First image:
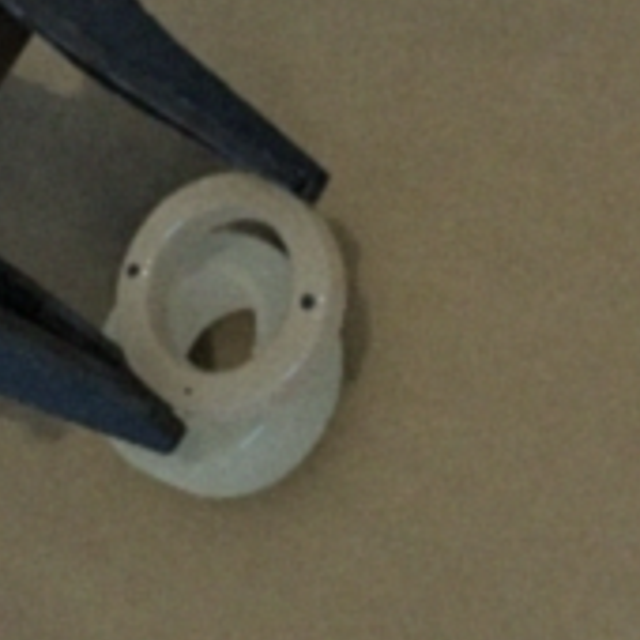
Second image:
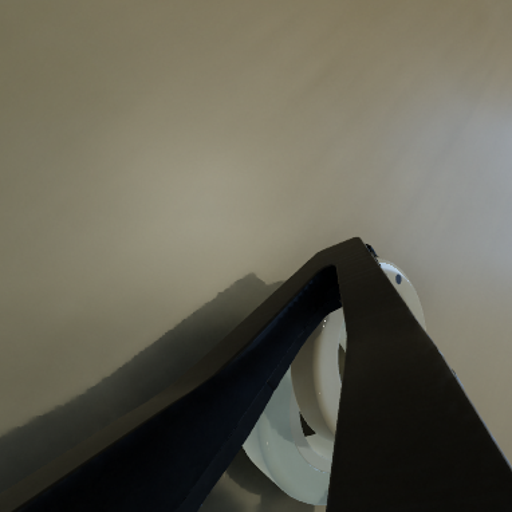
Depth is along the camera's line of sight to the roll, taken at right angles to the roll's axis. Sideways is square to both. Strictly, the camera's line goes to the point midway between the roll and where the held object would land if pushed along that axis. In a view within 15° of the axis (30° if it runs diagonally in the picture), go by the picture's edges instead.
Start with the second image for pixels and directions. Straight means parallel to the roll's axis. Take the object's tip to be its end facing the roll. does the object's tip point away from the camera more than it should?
no
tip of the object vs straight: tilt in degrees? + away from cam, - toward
-11°
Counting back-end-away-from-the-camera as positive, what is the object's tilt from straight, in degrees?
11 degrees
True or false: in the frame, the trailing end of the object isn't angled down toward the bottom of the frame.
True
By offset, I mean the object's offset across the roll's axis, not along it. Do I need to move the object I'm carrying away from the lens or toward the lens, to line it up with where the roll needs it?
I need to move it away from the lens.
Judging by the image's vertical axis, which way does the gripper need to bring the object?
Down
